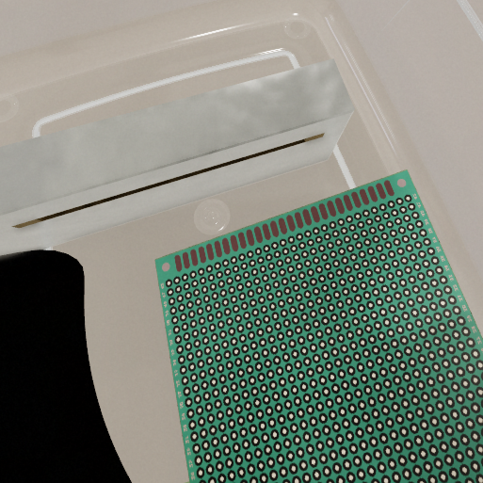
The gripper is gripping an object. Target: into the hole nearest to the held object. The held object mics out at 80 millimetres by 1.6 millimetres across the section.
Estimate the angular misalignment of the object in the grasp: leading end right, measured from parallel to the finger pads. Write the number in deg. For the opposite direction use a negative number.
0

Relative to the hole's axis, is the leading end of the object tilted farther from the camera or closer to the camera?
farther

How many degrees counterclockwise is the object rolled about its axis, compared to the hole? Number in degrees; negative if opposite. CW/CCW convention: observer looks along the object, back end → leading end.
13

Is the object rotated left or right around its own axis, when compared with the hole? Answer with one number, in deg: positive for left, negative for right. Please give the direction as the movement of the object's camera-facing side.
13

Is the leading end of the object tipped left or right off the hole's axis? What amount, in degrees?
right, 2 degrees

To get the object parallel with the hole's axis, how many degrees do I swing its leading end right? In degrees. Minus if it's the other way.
-2

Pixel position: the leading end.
(279, 215)

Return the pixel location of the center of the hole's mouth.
(180, 177)

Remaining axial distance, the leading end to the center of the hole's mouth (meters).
0.0205 m

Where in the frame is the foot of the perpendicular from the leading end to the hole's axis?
(196, 243)

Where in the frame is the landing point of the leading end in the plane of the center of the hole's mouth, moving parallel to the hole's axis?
(259, 152)

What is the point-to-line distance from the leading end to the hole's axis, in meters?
0.0256 m

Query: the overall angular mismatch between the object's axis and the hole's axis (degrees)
6 degrees
